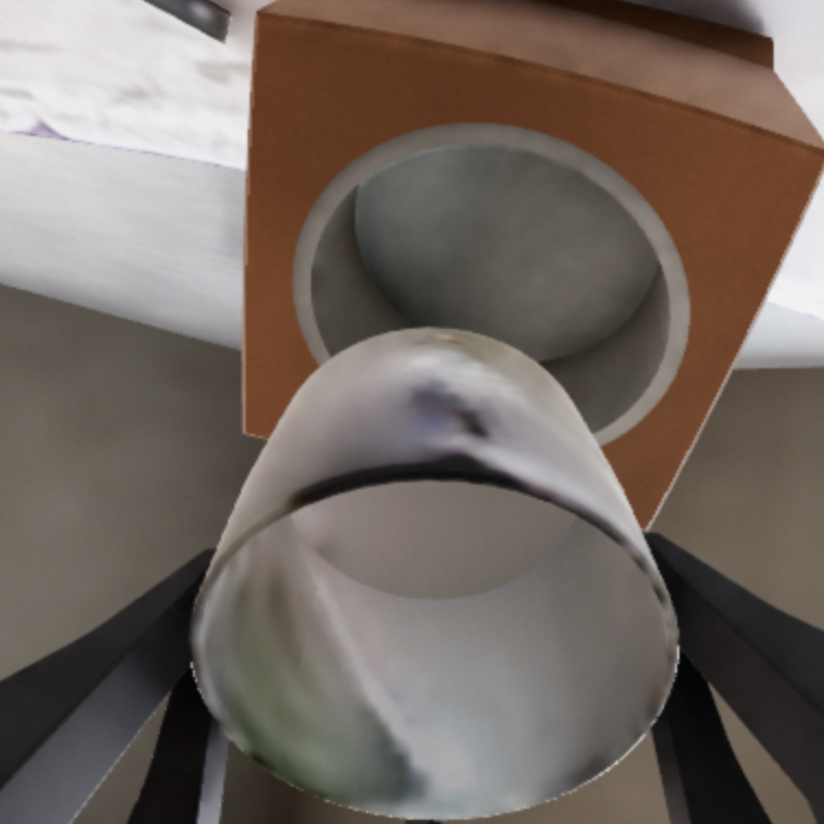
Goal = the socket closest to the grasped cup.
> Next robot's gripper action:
Tilt the grasped cup's tail end 8.0° left and 15.7° away from the camera, pivoting on its leading end. Shift the grasped cup 2.9 mm right and 22.8 mm towards the camera. Then push it straight in.
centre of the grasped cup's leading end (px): [433, 474]
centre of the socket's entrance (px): [488, 317]
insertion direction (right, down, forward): [0.16, -0.65, 0.75]
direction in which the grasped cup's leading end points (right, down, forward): [-0.03, -0.45, 0.89]
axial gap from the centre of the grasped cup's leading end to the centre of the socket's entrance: 19.8 mm
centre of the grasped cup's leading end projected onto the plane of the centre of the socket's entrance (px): [451, 404]
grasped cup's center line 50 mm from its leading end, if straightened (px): [372, 717]
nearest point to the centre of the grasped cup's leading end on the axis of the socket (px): [472, 384]
